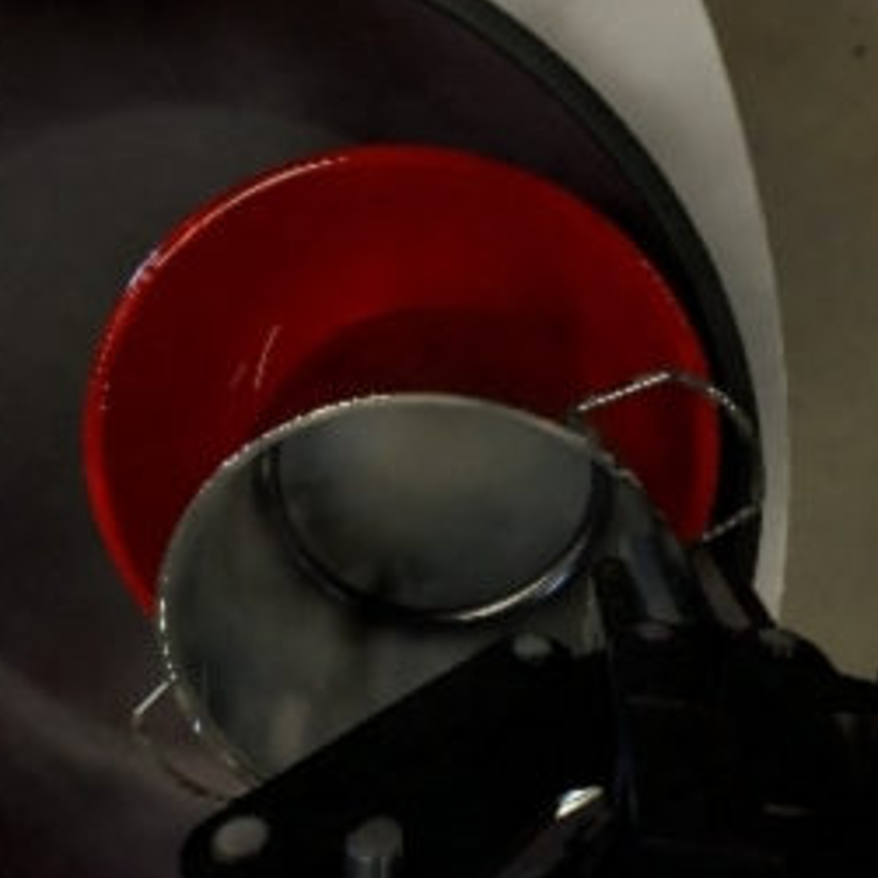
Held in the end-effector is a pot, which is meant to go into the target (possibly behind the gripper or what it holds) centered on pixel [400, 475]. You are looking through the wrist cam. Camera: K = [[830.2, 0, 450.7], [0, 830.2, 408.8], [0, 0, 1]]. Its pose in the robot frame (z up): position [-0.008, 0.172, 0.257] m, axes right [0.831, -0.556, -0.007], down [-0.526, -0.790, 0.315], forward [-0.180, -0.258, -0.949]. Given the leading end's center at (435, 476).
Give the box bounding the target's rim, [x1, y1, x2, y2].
[104, 170, 699, 722]
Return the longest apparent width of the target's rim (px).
599 px
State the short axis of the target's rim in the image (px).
550 px
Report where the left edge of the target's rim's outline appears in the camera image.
(100, 442)
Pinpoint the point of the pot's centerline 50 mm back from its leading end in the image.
(428, 589)
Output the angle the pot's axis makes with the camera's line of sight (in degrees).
26 degrees
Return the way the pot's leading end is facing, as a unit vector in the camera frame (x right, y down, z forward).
[0.01, -0.36, 0.93]
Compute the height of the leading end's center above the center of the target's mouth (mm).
3.5 mm
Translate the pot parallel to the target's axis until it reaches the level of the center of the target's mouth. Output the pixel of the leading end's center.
(435, 471)
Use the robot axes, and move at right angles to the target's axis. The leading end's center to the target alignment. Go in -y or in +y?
+y
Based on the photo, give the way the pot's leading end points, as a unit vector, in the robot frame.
[0.03, 0.04, -1.00]
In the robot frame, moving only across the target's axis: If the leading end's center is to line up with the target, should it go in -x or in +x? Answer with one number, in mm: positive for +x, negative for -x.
-8.2
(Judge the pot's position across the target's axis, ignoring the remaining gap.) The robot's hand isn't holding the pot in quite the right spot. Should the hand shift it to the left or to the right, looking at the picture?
It should shift it to the left.
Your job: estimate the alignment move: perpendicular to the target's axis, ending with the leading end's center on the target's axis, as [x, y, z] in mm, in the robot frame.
[-8.2, 3.9, 0.0]
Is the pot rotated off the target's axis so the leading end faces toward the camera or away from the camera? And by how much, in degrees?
Toward, 3 degrees
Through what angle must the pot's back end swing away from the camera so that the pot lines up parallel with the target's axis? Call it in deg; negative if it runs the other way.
-3
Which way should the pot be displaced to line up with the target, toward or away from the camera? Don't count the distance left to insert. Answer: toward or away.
away
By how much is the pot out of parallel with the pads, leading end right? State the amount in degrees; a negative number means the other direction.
-3
